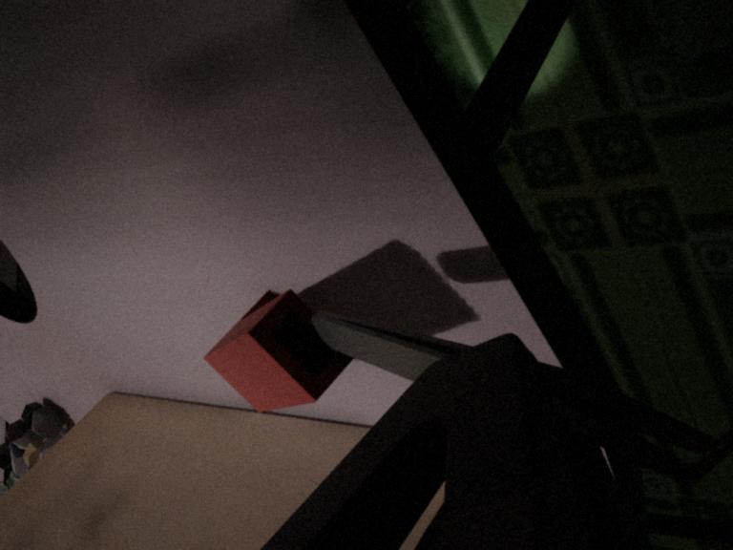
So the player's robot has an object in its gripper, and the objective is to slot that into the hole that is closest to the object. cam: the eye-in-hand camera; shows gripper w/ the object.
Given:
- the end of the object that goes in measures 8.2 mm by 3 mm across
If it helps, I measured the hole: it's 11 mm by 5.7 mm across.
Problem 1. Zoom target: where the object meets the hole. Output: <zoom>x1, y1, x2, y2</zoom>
<zoom>230, 240, 380, 390</zoom>
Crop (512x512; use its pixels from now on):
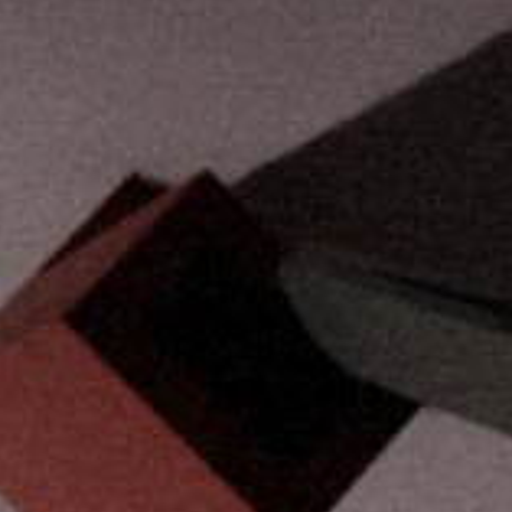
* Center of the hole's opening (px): [251, 358]
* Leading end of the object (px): [310, 300]
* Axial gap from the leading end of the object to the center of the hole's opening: 3 mm
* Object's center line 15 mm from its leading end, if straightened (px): [399, 261]
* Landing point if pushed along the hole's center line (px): [293, 308]
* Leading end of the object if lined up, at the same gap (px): [268, 352]
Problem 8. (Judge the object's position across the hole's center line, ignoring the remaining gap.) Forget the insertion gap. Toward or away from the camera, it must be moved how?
Toward the camera
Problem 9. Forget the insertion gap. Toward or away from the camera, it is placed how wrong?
Too far away from the camera
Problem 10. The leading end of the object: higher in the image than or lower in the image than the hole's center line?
Higher
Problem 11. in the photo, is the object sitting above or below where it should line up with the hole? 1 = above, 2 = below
1
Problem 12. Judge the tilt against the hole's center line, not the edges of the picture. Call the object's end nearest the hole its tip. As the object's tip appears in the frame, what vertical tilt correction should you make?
Tip tilted down
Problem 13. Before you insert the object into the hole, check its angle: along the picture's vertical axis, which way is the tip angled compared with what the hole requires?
Up
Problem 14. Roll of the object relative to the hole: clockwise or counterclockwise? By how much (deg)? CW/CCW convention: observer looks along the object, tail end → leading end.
9 degrees clockwise
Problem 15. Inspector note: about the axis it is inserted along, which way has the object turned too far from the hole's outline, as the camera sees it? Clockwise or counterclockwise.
clockwise
